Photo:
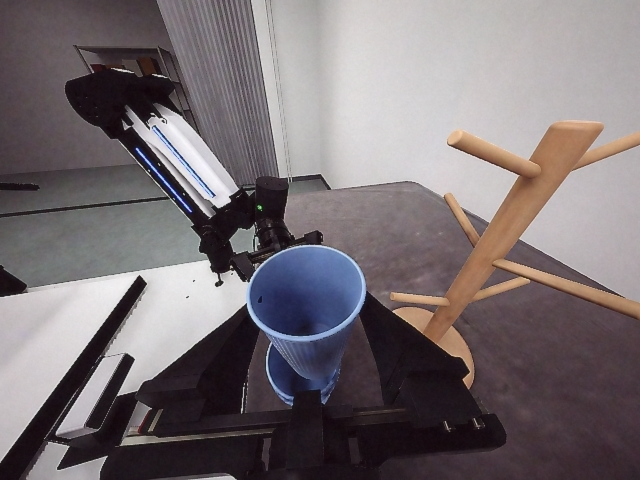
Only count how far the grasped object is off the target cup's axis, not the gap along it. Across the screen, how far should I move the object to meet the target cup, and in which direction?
13.0 mm to the left
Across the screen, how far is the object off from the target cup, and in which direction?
13.0 mm to the right
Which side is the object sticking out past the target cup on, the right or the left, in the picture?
right
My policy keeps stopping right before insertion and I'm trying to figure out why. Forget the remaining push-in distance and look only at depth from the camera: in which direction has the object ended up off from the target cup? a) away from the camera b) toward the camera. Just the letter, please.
b
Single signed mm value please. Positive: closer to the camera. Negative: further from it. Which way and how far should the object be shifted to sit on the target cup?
-4.2
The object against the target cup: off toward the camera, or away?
toward the camera
